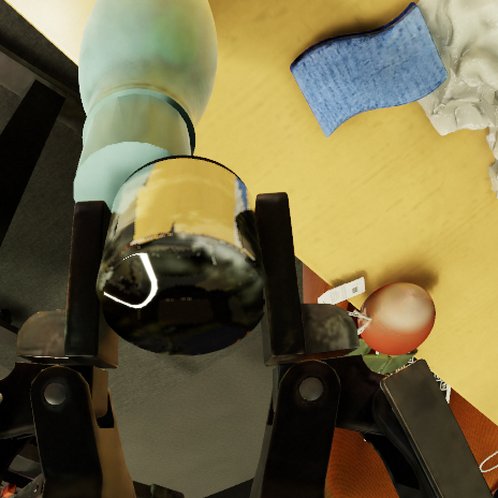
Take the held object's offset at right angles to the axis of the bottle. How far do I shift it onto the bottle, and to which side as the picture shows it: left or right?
13 mm to the left
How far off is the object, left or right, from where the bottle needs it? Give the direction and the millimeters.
13 mm right
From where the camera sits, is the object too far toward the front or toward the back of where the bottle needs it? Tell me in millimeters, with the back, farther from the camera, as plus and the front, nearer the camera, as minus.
+4 mm
